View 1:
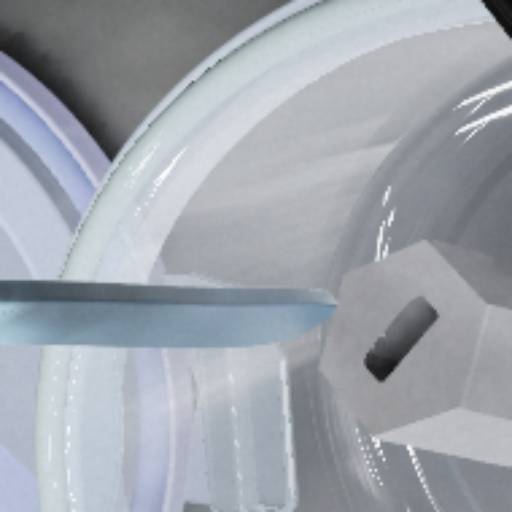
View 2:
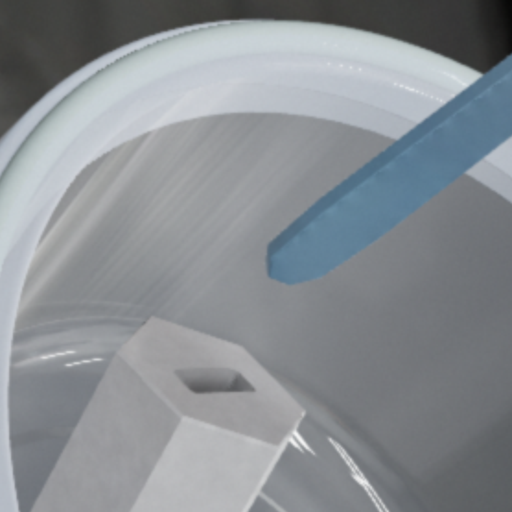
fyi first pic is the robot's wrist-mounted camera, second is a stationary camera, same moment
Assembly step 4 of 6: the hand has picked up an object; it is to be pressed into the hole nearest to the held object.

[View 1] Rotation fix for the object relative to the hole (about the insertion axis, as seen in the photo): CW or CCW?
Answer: CCW
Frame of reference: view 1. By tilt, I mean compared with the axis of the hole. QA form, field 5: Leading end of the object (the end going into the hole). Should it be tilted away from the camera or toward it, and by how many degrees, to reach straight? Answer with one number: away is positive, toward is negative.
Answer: -20°
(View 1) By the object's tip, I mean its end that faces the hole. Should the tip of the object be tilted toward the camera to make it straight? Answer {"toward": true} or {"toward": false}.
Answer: {"toward": true}
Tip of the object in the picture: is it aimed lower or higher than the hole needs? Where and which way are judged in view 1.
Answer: higher
